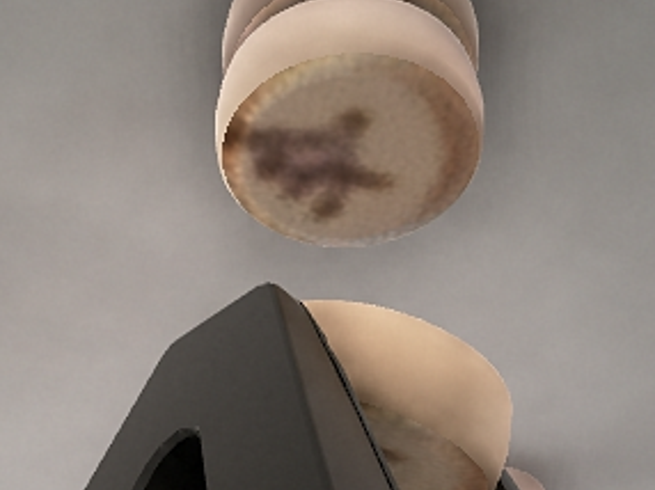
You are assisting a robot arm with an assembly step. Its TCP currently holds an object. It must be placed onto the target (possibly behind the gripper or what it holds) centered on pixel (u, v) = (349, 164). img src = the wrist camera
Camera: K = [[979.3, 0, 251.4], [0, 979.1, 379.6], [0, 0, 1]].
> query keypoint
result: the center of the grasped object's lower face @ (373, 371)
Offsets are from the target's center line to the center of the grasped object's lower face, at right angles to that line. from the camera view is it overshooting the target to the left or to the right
to the right
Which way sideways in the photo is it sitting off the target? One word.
right
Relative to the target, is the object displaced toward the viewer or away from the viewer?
Away from the viewer
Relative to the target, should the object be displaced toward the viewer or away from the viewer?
Toward the viewer
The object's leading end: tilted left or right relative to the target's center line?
right
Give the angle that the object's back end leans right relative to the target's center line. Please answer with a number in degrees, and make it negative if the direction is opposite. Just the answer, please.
-17
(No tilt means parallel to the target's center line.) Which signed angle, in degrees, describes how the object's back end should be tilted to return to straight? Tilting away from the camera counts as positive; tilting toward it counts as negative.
-7°
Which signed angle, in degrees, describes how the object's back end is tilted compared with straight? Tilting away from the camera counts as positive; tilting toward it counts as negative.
+7°
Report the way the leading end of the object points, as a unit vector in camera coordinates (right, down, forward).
[0.30, -0.86, 0.42]
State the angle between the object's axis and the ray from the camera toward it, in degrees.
62
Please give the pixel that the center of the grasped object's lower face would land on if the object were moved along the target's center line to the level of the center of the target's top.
(366, 224)
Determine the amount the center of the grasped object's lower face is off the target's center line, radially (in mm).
8.6
